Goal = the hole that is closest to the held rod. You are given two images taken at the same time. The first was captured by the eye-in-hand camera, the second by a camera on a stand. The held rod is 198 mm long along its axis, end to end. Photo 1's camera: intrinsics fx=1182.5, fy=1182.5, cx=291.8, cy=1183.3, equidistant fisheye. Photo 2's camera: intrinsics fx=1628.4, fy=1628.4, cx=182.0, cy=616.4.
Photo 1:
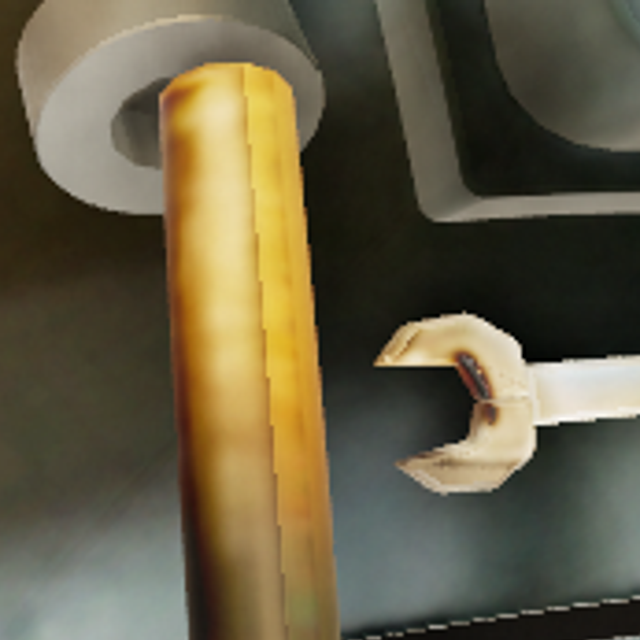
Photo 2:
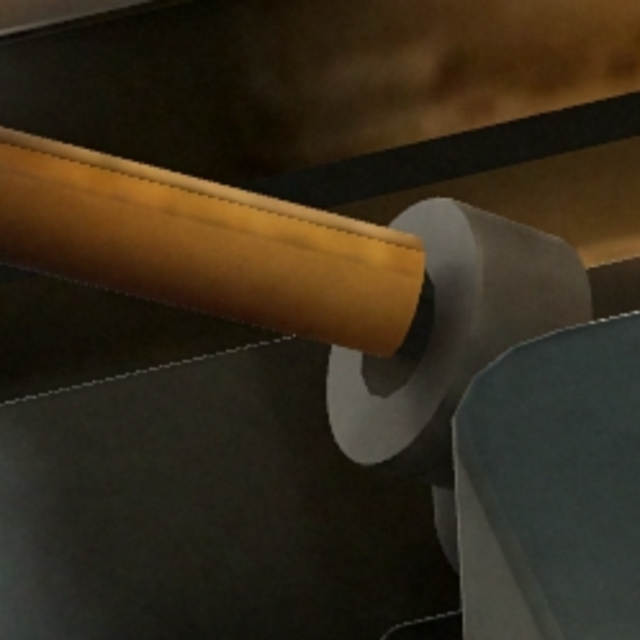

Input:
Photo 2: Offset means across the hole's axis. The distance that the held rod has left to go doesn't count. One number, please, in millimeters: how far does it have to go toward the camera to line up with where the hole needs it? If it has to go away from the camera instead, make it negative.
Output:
-6 mm
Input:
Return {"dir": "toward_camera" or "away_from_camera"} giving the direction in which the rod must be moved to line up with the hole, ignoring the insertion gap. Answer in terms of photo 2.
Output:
{"dir": "away_from_camera"}
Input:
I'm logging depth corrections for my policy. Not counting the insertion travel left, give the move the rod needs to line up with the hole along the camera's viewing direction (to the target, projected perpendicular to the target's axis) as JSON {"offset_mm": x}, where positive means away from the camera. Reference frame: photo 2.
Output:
{"offset_mm": 6}
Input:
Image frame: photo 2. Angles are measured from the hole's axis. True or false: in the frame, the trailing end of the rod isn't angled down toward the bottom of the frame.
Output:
False
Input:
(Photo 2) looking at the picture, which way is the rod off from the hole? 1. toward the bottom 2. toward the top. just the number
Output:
2
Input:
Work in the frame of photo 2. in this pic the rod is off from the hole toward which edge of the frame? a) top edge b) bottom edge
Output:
a
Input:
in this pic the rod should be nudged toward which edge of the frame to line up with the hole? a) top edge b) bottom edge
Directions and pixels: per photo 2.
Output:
b
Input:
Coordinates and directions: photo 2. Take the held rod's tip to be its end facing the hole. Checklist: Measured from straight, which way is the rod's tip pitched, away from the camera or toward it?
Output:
The tip is pitched 12° toward the camera.
